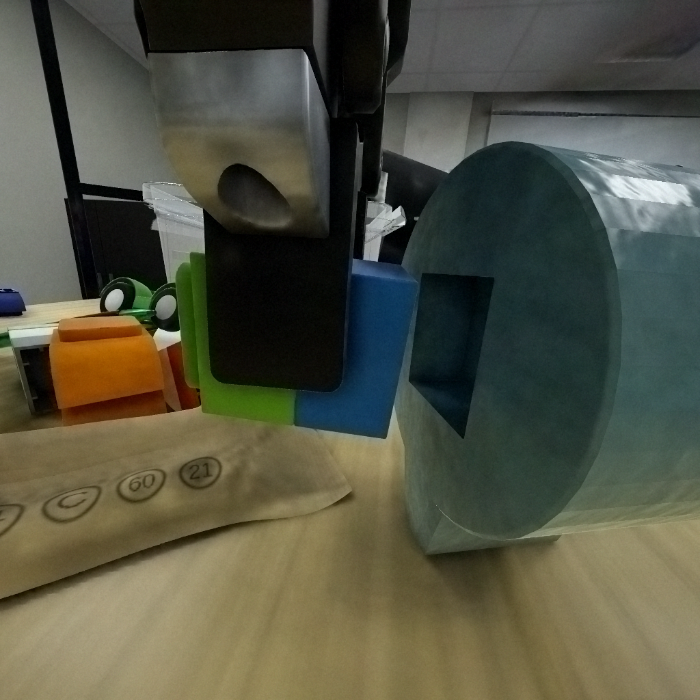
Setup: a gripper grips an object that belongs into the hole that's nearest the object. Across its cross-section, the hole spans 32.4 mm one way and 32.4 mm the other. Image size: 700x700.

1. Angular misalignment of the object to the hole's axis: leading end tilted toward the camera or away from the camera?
toward

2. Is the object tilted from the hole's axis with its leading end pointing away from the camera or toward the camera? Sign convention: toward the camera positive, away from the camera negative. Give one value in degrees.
+11

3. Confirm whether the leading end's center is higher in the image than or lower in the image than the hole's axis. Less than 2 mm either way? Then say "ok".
ok

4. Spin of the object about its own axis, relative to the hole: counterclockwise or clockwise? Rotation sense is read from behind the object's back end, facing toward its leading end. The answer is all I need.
clockwise

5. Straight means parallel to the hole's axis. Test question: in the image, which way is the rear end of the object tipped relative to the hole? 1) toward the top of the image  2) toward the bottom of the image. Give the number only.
1

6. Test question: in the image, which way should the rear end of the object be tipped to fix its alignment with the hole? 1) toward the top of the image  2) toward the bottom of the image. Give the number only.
2

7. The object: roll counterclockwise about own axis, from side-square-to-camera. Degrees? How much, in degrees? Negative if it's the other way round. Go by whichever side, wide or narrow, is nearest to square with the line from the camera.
-19

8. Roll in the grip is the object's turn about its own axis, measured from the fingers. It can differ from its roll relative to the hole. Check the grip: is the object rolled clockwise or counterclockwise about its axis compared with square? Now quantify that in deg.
clockwise, 6°
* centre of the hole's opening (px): (439, 343)
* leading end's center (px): (394, 341)
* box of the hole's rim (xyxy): [408, 272, 494, 440]
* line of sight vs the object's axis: 82°
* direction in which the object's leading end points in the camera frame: [0.99, 0.14, -0.01]
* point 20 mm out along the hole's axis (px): (358, 341)

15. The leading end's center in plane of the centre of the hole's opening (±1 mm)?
no
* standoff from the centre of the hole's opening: 11.6 mm
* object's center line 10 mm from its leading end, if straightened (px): (352, 340)
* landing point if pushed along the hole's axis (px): (440, 342)
